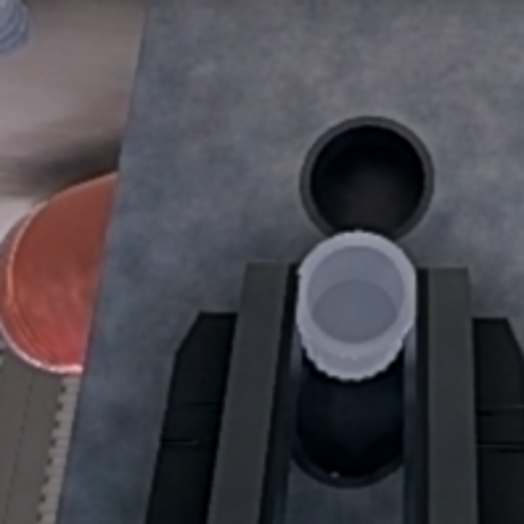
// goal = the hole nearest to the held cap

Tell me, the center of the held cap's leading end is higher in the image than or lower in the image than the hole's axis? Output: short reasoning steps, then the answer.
Leading end at [353, 326], hole at [353, 405]
Gap along the axis ≈ 9.9 mm
Pushed straight in, it lands at [357, 336]
Its miss has a component of 69.7 px toward the top of the picture
Scale that way ≈ 7.6 px/mm
Offset = 69.7 / 7.6 = 9.2 mm
Final answer: higher

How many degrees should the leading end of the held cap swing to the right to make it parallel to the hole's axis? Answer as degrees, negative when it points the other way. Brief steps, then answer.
Leading end at [353, 326]
10 mm back along its center line: [354, 307]
If it were straight, that would be at [349, 315]
The difference has a component of 4.7 px to the right
At about 8.04 px/mm, that's 4.7 / 8.04 = 0.6 mm
Its tail end leans asin(0.6 / 10) = 3° that way, so its leading end points to the left
Final answer: 3

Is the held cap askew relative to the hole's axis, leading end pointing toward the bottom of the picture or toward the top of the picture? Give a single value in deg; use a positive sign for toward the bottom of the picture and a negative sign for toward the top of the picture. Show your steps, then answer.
Leading end at [353, 326]
10 mm back along its center line: [354, 307]
If it were straight, that would be at [349, 315]
The difference has a component of 8.0 px toward the top of the picture
At about 8.34 px/mm, that's 8.0 / 8.34 = 1.0 mm
Its tail end leans asin(1.0 / 10) = 6° that way, so its leading end points toward the bottom of the picture
Final answer: 6

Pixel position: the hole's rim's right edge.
[417, 406]

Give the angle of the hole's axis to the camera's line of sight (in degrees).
5°
